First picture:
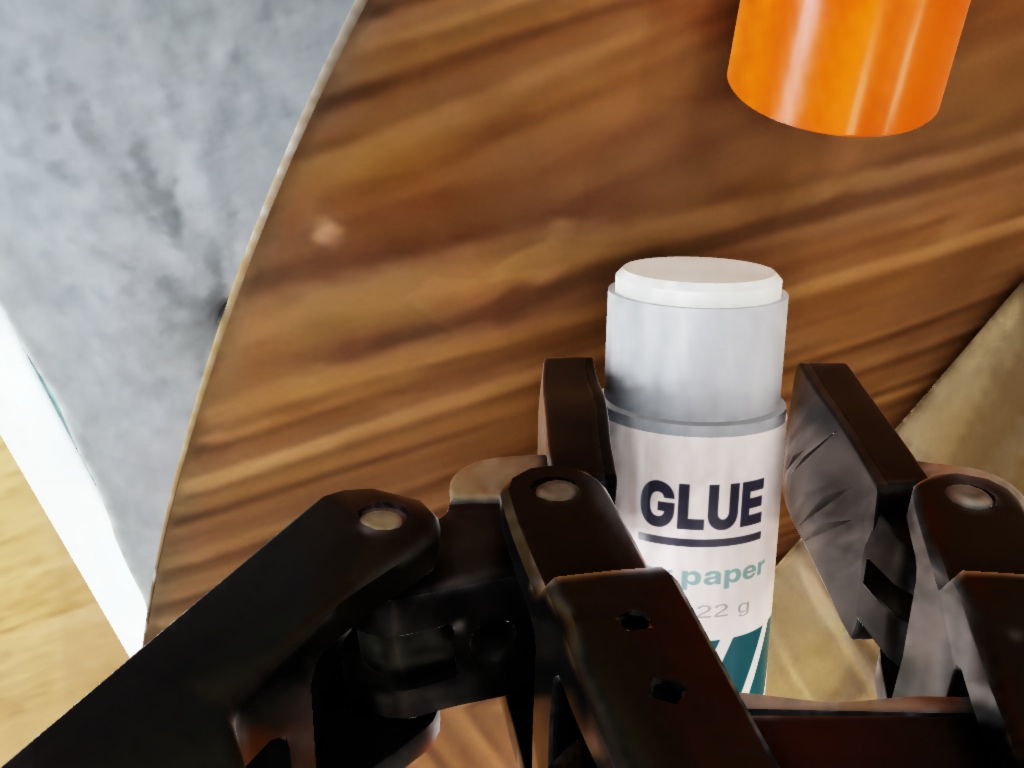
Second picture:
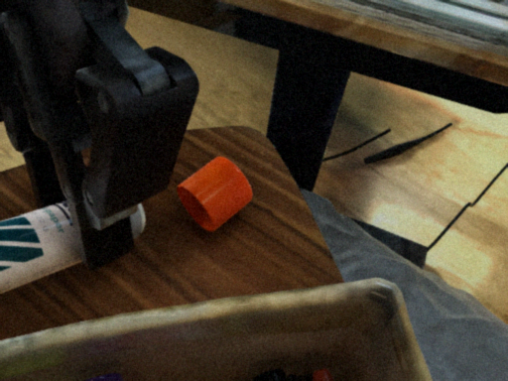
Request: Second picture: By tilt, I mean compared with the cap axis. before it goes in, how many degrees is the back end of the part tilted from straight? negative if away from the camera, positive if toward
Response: +19°

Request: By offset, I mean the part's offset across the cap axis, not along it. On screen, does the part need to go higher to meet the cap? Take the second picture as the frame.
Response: No

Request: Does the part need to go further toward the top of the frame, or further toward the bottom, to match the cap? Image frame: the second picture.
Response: Further toward the bottom

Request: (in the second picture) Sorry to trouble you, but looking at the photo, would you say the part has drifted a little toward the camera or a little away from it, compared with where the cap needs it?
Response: away

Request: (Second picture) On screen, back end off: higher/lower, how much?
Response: Higher, 15°

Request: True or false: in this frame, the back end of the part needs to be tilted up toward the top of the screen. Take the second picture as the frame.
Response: False

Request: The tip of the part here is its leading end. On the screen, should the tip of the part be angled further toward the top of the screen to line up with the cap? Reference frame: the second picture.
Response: Yes
